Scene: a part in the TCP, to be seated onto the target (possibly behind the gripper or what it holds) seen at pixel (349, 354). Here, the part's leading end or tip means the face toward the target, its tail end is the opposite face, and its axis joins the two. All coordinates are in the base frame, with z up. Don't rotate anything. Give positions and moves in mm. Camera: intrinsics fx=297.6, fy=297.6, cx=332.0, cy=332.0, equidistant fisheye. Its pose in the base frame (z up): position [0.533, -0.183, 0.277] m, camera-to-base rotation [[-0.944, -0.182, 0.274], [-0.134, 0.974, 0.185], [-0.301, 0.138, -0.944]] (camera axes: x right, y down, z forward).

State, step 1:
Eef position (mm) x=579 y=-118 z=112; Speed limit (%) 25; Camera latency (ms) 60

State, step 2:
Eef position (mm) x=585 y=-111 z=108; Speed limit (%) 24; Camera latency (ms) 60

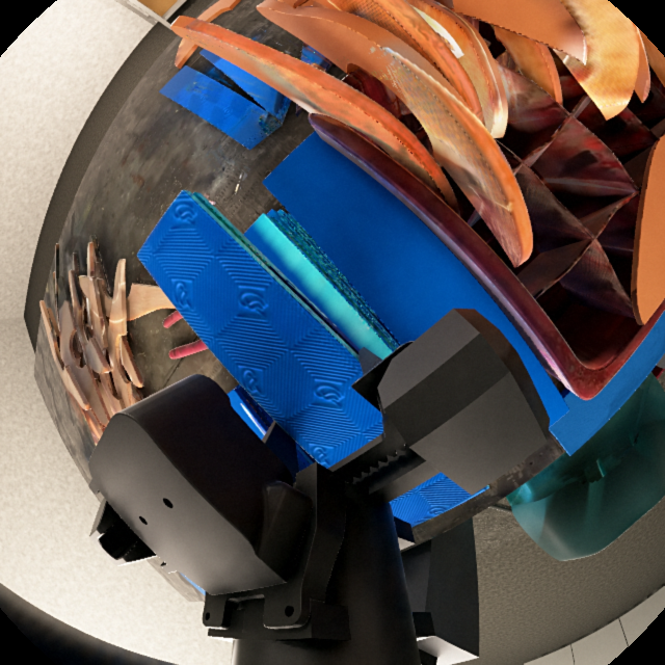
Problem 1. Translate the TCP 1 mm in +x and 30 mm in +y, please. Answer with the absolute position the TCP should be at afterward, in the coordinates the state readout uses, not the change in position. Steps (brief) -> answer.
Now at x=585 y=-111 z=108
Move by x=1 y=30 z=0
x: 585 + 1 = 586
y: -111 + 30 = -81
z: 108 + 0 = 108
Answer: x=586 y=-81 z=108
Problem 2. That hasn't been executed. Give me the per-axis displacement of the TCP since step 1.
x=6 y=7 z=-4
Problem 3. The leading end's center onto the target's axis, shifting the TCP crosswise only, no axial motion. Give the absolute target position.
x=580 y=-113 z=108
